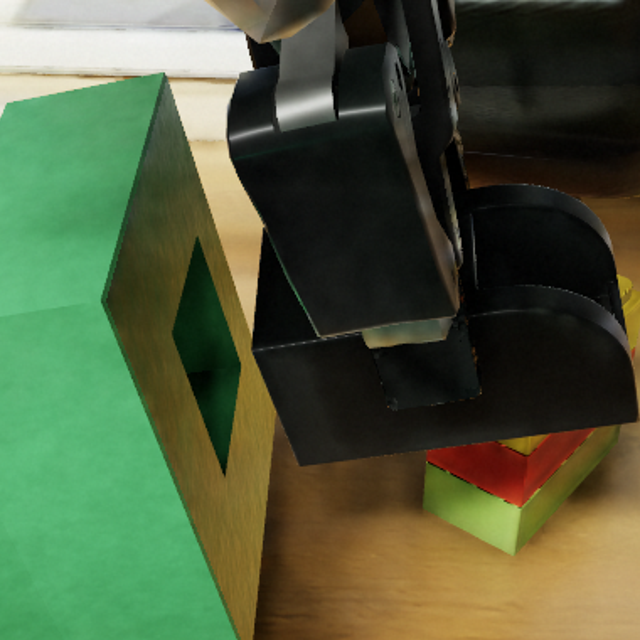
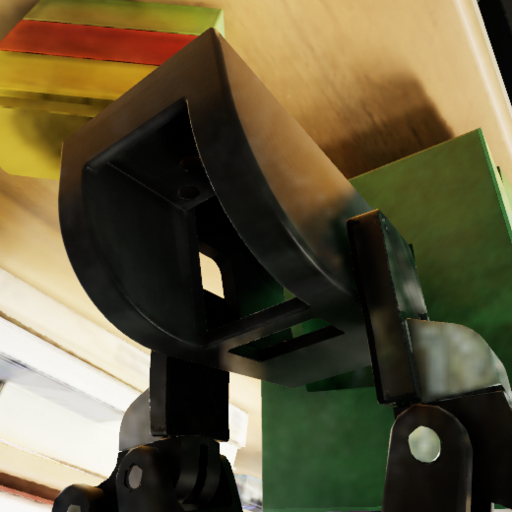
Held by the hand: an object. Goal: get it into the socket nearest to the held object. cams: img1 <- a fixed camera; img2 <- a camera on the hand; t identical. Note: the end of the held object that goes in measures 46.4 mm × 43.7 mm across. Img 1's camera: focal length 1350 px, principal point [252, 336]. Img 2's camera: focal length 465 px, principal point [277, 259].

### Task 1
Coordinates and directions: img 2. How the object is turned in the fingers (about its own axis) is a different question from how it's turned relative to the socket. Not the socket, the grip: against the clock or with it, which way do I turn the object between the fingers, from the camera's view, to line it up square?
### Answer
with

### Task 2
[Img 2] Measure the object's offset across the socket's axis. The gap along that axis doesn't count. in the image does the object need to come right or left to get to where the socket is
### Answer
left

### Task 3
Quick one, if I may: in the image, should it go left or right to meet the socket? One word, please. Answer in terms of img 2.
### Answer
left

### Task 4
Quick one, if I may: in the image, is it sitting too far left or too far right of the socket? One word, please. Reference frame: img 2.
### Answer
right

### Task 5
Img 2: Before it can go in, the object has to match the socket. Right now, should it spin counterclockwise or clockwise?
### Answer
clockwise

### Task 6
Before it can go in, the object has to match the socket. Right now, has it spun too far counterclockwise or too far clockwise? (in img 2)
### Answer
counterclockwise
